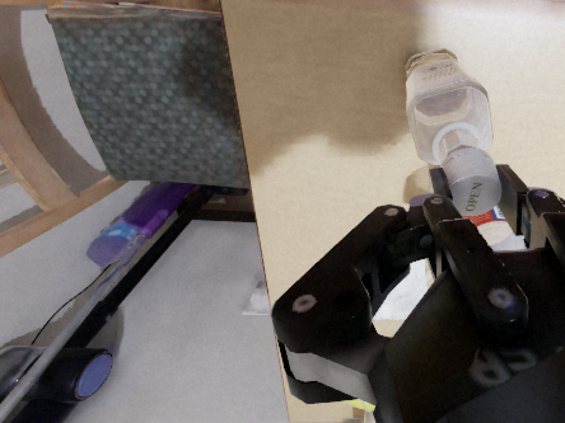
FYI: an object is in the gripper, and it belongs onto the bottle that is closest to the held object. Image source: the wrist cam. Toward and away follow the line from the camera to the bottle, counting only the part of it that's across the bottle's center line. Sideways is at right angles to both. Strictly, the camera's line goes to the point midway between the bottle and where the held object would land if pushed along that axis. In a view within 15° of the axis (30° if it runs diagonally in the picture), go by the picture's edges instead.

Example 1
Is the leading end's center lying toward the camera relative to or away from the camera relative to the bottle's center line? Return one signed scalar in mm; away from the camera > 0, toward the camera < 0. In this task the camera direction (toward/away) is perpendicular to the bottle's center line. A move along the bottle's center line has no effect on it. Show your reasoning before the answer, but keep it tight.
Leading end at (466, 169), bottle at (464, 162)
Gap along the axis ≈ 4.0 mm
Pushed straight on, it lands at (465, 166)
Its miss has a component of 4.1 px away from the camera
Scale that way ≈ 1.51 px/mm
Offset = 4.1 / 1.51 = 2.7 mm
=> +2.7
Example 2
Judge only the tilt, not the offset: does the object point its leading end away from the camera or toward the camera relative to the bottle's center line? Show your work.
If it were straight, the object would be seen about 32° from end-on
It's seen about 42° from end-on
Its back end leans 42 - 32 = 10° away from the camera, so its leading end points toward the camera
=> toward
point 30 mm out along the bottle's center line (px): (474, 192)
